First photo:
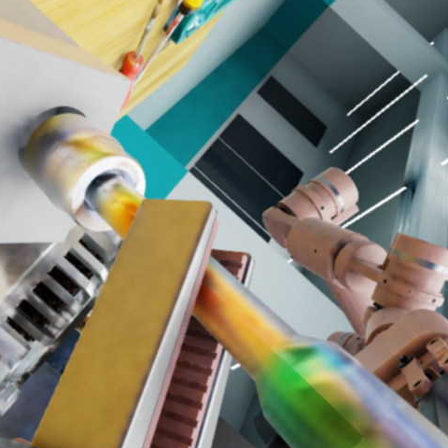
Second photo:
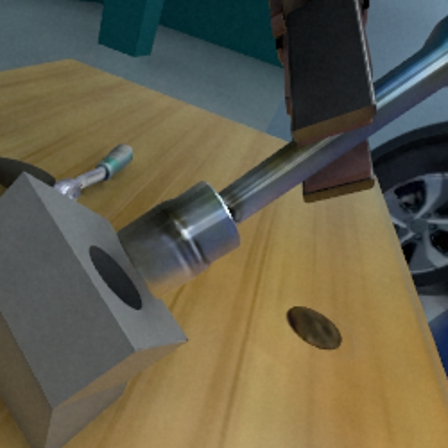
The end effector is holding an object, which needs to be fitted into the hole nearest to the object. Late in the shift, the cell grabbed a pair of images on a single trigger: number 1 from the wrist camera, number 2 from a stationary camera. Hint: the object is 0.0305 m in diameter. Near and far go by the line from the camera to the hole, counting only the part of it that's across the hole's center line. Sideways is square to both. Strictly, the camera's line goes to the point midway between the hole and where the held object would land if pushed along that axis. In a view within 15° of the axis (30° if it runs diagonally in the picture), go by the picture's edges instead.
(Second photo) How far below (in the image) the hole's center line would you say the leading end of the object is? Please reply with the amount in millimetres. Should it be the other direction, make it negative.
+1.7
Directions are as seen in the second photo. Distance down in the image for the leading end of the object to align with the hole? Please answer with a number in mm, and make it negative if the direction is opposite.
-1.7
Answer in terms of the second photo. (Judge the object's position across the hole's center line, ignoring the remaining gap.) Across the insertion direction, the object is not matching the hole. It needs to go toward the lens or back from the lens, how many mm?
Toward the lens, 2.0 mm.
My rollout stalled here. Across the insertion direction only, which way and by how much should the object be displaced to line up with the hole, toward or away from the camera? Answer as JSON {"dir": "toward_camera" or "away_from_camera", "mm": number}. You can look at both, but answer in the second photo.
{"dir": "toward_camera", "mm": 2.0}
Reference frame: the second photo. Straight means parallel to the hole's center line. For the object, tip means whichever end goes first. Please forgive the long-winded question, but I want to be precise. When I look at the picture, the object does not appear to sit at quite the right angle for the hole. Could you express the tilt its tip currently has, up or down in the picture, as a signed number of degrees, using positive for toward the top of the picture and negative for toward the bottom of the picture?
+7°
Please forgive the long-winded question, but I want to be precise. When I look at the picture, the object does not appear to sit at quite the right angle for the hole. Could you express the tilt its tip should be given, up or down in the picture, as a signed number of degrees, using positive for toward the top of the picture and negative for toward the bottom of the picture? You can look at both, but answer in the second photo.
-7°
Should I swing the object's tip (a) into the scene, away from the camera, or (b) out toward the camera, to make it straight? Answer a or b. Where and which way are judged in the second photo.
a
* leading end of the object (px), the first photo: [64, 152]
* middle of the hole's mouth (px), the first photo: [56, 144]
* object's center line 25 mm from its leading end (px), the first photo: [94, 180]
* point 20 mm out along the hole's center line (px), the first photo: [84, 170]
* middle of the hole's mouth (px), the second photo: [116, 277]
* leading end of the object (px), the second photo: [137, 265]
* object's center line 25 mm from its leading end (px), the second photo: [195, 230]
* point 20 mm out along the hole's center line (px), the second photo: [156, 244]
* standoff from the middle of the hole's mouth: 8.9 mm
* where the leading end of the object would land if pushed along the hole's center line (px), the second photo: [120, 279]
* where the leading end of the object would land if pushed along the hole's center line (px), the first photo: [52, 141]
